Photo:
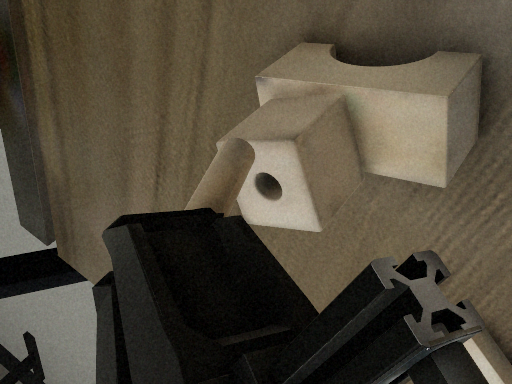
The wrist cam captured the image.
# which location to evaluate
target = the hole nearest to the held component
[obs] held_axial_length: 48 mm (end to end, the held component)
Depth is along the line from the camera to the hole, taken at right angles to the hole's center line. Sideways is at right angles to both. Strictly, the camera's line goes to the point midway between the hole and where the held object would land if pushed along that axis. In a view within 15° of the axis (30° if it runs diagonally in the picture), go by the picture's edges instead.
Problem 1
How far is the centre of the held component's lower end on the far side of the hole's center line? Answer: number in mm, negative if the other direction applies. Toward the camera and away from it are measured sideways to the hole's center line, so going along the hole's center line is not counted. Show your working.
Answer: Leading end at [238, 152], hole at [267, 187]
Gap along the axis ≈ 10.6 mm
Pushed straight in, it lands at [261, 132]
Its miss has a component of 31.9 px nearer to the camera
Scale that way ≈ 2.37 px/mm
Offset = 31.9 / 2.37 = 13.5 mm
Answer: -13.5
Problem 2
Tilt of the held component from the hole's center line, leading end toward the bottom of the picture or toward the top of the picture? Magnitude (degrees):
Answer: up, 14 degrees
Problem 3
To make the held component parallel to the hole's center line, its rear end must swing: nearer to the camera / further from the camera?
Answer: further
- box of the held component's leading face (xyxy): [221, 136, 255, 167]
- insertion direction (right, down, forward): [0.56, -0.54, 0.62]
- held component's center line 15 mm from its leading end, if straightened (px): [201, 183]
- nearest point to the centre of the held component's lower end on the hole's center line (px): [246, 207]
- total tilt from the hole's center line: 20 degrees
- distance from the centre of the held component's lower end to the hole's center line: 18.2 mm
